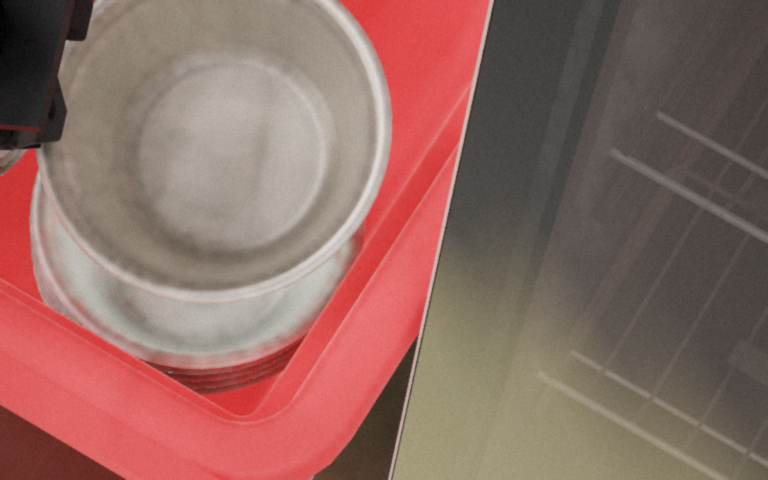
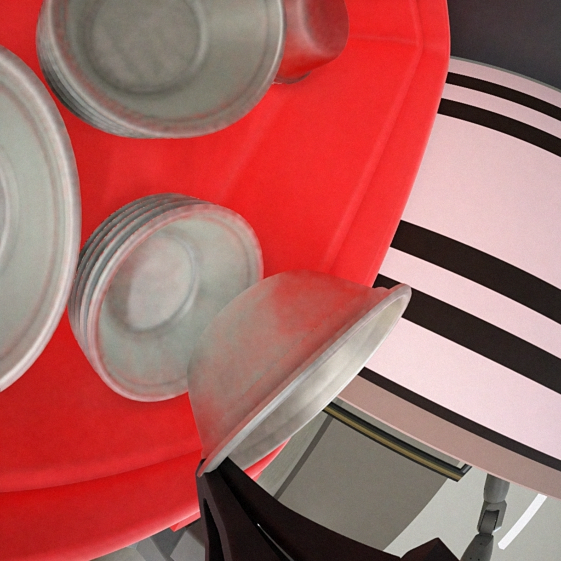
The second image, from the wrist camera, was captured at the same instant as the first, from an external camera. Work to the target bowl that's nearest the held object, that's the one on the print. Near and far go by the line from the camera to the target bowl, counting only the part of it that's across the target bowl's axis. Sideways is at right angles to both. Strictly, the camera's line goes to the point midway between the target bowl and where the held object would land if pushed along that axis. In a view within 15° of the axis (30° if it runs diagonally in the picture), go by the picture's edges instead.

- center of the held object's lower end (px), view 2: (254, 331)
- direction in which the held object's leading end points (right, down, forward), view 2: [-0.65, -0.59, 0.48]
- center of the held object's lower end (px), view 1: (228, 154)
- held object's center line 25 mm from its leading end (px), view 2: (281, 361)
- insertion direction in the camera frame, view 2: [-0.78, -0.38, 0.49]
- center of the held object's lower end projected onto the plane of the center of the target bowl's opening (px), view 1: (226, 195)
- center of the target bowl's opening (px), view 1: (200, 210)
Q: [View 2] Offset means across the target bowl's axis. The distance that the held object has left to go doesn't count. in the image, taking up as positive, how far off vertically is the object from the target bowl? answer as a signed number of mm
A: +13.4 mm
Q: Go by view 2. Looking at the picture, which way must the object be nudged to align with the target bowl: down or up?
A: Down
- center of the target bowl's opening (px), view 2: (193, 315)
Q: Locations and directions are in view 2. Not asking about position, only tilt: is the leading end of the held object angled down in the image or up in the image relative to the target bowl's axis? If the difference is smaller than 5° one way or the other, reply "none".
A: up
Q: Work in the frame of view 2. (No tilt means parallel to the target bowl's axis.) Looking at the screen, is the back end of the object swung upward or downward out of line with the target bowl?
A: downward
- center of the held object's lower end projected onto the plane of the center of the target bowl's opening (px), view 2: (206, 300)
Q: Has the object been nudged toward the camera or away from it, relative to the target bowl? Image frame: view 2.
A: Away from it
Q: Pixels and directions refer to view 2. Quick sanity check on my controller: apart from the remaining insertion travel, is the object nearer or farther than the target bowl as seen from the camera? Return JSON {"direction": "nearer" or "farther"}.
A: {"direction": "farther"}
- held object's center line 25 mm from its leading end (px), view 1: (221, 142)
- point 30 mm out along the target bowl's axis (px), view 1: (200, 183)
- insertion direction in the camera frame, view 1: [-0.06, 0.39, 0.92]
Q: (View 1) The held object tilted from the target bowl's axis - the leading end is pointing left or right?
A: right
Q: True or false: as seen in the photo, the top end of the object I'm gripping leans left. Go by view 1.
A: True
